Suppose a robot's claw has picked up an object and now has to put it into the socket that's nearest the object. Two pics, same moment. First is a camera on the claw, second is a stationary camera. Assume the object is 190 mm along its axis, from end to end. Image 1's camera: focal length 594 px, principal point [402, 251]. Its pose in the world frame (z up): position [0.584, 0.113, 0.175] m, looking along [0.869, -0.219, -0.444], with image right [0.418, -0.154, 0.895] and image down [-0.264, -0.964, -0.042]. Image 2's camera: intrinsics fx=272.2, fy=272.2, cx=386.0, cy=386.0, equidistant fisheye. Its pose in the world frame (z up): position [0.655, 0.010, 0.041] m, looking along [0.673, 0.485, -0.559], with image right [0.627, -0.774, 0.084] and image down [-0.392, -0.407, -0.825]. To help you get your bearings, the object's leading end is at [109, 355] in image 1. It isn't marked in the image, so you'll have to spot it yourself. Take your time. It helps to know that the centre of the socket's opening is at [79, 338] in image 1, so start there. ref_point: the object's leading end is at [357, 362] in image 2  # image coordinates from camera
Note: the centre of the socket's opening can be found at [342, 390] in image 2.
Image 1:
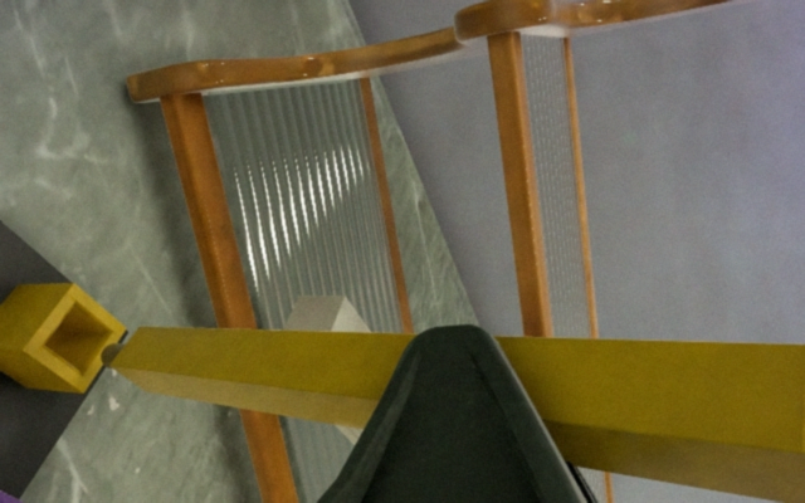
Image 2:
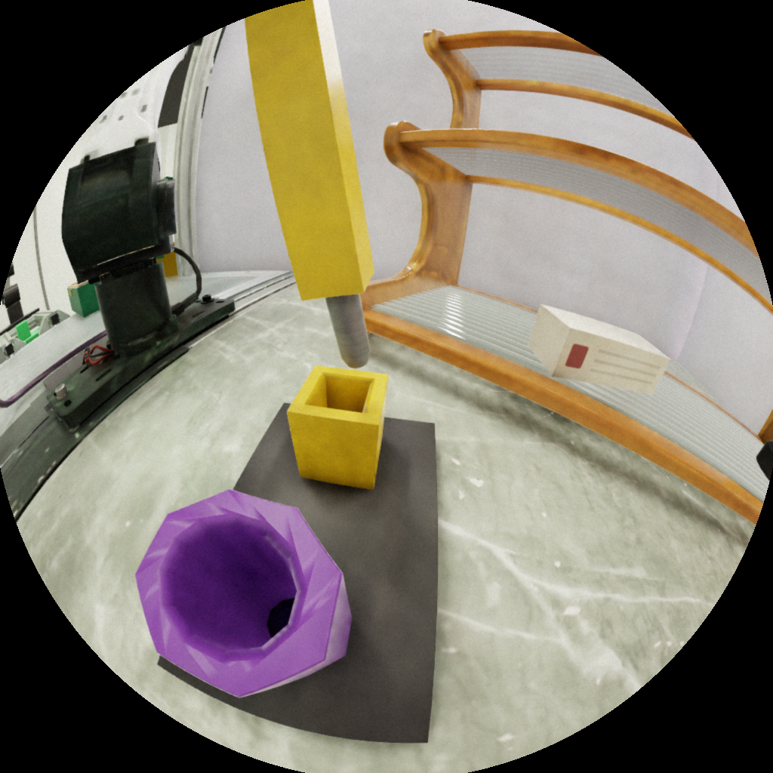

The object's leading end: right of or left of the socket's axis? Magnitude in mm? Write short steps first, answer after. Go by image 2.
Leading end at [357, 362], socket at [342, 390]
Gap along the axis ≈ 11.9 mm
Pushed straight in, it lands at [356, 398]
Its miss has a component of 14.8 px right
Scale that way ≈ 3.35 px/mm
Offset = 14.8 / 3.35 = 4.4 mm
Answer: 4.4 mm right
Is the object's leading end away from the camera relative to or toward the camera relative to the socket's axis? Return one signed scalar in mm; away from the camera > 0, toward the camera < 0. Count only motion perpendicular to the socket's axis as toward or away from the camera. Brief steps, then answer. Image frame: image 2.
Image 2: leading end at [357, 362], socket at [342, 390]
Image 1: leading end at [109, 355], socket at [79, 338]
Let g be the gap along the axis, d the offset away from image 2's camera, and s the offset to the right in image 2
s ≈ 4.4 mm
In image 2 it looks 7.5 mm out along the axis: 0.82 g + 0.58 d - 0.02 s = 7.5
In image 1 it looks 5.1 mm across the axis (down is positive): -0.94 d + 0.35 s = 5.1
Solving: g = 11.9 mm, d = -3.8 mm
Answer: -3.8
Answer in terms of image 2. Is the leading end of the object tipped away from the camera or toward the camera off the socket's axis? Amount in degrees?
6° away
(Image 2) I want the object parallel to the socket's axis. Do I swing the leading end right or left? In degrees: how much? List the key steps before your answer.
Leading end at [357, 362]
50 mm back along its center line: [314, 164]
If it were straight, that would be at [370, 163]
The difference has a component of 53.9 px left
At about 4.84 px/mm, that's 53.9 / 4.84 = 11.1 mm
Its back end leans asin(11.1 / 50) = 13° that way, so its leading end points right
Answer: 13° left
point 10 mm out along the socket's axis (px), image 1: [99, 339]
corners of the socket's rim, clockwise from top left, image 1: [76, 302], [111, 331], [82, 374], [43, 345]
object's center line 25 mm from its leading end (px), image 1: [147, 359]
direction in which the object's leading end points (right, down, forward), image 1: [-0.76, 0.07, 0.65]
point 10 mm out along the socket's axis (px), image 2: [341, 361]
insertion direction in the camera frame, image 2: [-0.08, 0.82, 0.56]
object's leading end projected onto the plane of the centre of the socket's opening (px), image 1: [85, 354]
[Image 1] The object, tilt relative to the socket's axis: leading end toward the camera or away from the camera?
away
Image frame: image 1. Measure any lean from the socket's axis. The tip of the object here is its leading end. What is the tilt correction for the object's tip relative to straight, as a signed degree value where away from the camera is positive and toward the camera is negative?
-14°
